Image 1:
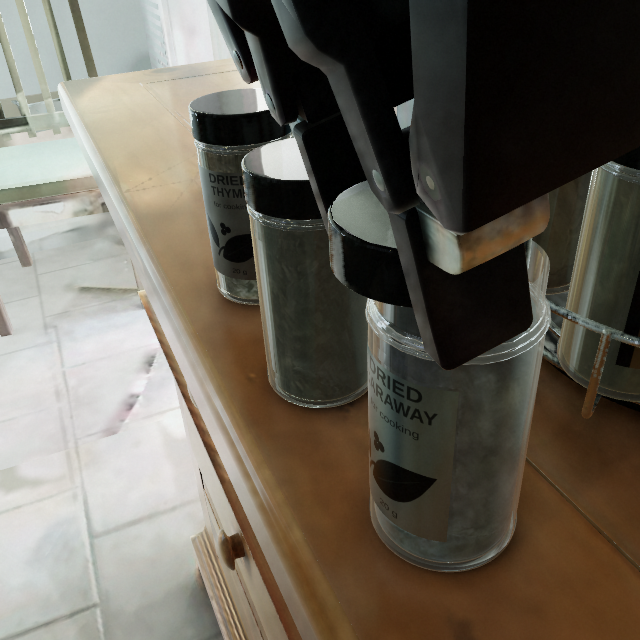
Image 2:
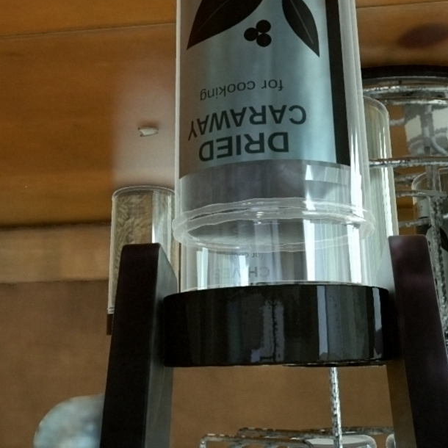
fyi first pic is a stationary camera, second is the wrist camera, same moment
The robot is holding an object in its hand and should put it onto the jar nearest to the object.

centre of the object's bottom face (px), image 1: (427, 257)
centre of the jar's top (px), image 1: (459, 257)
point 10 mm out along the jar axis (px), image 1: (462, 217)
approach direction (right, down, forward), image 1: [0.05, 0.84, 0.54]
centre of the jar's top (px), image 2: (275, 290)
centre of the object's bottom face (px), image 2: (275, 296)
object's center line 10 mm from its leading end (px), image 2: (277, 349)
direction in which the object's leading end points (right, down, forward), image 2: [-0.03, -0.95, 0.30]
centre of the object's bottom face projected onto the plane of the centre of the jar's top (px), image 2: (275, 286)
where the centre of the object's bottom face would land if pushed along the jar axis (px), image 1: (426, 264)
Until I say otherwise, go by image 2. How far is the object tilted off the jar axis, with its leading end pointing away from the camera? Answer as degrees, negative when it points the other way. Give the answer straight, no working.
0
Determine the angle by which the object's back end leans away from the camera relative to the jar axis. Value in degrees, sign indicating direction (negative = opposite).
0
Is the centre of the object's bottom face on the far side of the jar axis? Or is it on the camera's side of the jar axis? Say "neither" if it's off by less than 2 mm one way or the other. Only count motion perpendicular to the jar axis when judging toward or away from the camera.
camera's side
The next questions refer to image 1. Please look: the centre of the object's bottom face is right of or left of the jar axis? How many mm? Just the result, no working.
left, 7.3 mm
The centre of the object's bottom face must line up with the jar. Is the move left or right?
right
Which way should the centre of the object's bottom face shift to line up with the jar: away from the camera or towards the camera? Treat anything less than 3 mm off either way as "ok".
away
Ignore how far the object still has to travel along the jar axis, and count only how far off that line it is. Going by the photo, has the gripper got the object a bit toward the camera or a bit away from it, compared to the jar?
A bit toward the camera, 4.4 mm.
